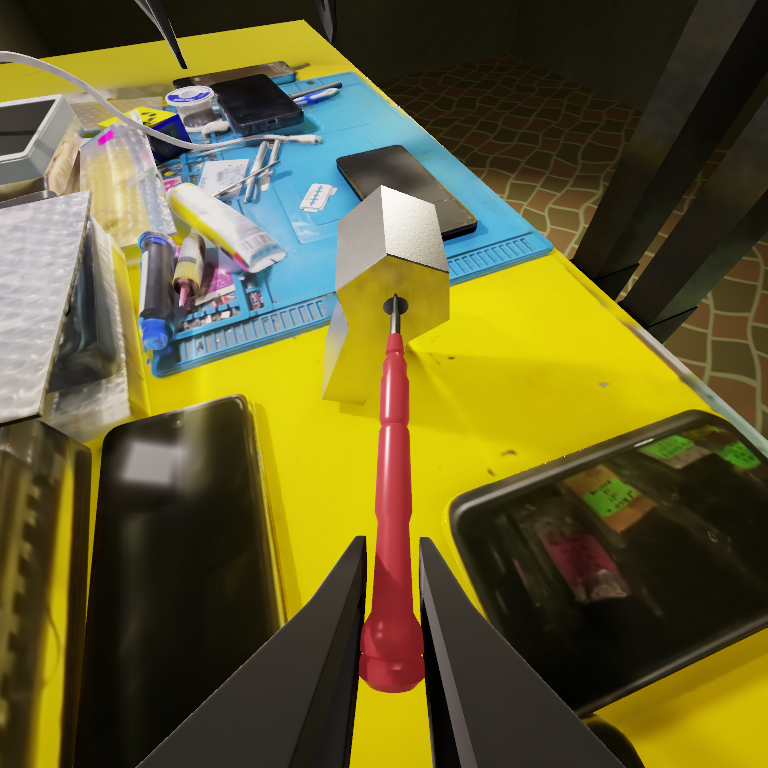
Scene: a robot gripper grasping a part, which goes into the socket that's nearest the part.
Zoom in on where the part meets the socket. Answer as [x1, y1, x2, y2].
[330, 230, 500, 400]
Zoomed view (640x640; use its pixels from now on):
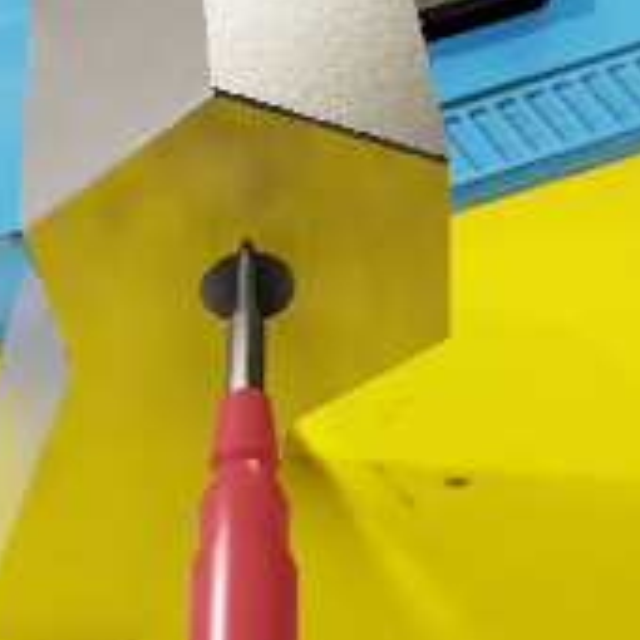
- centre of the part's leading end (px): (247, 235)
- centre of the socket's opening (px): (247, 288)
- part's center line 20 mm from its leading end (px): (245, 402)
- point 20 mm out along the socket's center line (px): (260, 429)
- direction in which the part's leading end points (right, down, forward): [0.02, -0.91, 0.41]
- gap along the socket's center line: 1.5 mm
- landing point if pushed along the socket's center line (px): (246, 225)
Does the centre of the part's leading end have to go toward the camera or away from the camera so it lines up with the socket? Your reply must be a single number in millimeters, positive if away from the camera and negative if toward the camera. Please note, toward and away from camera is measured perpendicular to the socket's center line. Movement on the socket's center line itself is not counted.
8.9
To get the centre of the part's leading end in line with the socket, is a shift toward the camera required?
no
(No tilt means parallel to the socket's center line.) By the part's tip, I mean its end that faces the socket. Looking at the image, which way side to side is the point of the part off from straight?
Right
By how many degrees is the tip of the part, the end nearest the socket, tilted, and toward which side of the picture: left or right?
5° to the right
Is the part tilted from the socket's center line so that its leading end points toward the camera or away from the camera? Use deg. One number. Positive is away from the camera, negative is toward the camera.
-9
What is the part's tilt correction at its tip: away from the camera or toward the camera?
The tip needs 9° away from the camera.
